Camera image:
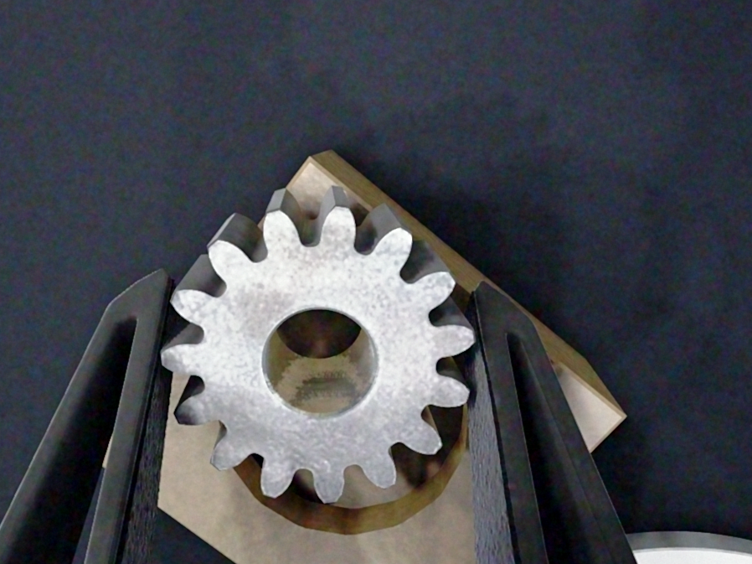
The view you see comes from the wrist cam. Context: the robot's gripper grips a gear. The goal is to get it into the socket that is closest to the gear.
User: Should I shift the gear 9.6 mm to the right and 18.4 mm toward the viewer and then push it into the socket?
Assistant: No. That move goes the wrong way. Tilt the gear's back end 7 degrees to the left, pivoting on its leading end. Shift the gear 9.6 mm to the right and 18.4 mm away from the viewer. Then slide it straight in.
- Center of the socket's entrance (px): (342, 422)
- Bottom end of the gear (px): (318, 315)
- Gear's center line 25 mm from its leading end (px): (319, 363)
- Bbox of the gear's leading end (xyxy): [190, 186, 445, 433]
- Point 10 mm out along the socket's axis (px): (336, 445)
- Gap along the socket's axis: 4.4 mm
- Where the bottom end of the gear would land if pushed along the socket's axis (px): (321, 309)
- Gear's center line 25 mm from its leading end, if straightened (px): (296, 359)
